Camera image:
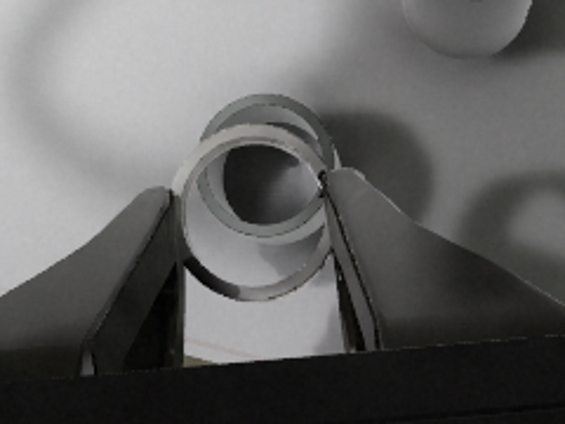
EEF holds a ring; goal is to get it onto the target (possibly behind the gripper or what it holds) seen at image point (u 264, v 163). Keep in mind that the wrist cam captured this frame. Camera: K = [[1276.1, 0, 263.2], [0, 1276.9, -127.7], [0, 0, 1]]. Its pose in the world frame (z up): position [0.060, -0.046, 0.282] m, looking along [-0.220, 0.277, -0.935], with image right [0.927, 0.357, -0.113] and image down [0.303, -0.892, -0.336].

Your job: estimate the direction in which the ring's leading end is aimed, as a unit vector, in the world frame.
[-0.06, -0.03, -1.00]
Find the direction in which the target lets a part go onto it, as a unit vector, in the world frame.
[0.00, 0.00, -1.00]
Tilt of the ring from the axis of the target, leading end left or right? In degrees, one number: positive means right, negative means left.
-4
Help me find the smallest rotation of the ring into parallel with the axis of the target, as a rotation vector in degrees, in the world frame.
[2, -4, 0]
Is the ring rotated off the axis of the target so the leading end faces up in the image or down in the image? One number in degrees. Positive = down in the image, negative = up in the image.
0
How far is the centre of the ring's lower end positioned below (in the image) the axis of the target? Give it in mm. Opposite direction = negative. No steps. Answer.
12
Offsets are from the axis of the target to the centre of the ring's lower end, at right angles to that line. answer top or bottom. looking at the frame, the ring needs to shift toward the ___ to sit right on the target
top
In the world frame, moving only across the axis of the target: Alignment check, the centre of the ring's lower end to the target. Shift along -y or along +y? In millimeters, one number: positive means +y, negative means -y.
10
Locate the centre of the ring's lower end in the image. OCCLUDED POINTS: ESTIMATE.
(255, 215)
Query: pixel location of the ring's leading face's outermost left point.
(172, 215)
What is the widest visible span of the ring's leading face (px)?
172 px
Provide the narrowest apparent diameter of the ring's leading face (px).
165 px
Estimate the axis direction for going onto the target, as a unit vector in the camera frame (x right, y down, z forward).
[0.11, 0.34, 0.94]
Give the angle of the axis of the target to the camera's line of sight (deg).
9°
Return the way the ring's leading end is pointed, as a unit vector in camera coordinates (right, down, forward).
[0.04, 0.34, 0.94]
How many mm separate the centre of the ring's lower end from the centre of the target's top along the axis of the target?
Can't tell exactly from nearly end-on: about 15 to 40 mm. A look from the side would settle it.
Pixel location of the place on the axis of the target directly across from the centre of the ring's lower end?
(241, 139)
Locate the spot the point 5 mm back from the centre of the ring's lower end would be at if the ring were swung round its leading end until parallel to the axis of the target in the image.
(251, 212)
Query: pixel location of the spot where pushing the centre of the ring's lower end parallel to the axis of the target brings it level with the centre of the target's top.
(276, 230)
